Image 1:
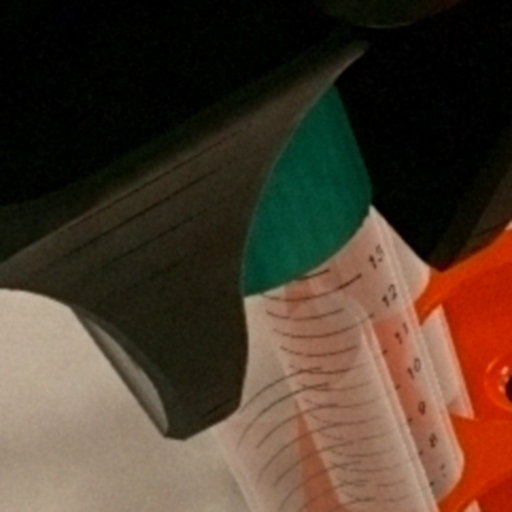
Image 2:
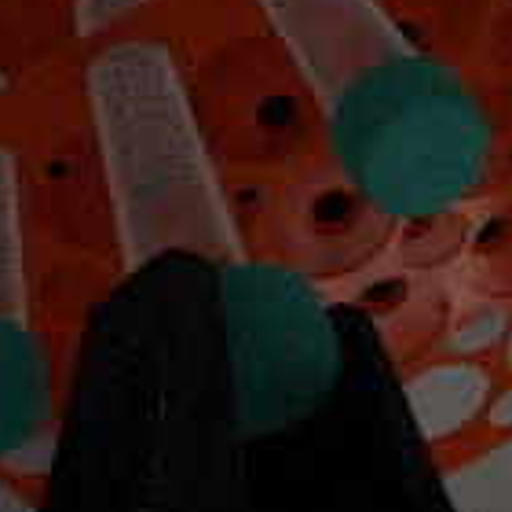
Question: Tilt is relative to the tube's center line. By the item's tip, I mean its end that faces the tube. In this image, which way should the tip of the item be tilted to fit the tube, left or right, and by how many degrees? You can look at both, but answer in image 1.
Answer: Right, 2.5 degrees
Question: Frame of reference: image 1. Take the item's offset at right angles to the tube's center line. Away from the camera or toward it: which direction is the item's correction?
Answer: Toward the camera.
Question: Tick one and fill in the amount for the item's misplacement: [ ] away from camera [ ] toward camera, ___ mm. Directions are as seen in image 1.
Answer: Away from camera, 4 mm
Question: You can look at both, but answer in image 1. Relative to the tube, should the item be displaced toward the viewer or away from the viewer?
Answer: Toward the viewer
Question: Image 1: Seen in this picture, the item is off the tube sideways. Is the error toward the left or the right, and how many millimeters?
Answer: Toward the right, 2 mm
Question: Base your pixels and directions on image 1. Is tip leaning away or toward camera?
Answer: toward
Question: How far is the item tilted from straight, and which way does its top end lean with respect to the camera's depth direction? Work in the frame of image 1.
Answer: 4.7 degrees, top end away from the camera
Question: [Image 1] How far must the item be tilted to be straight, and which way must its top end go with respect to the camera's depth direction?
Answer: 4.7 degrees, top end toward the camera
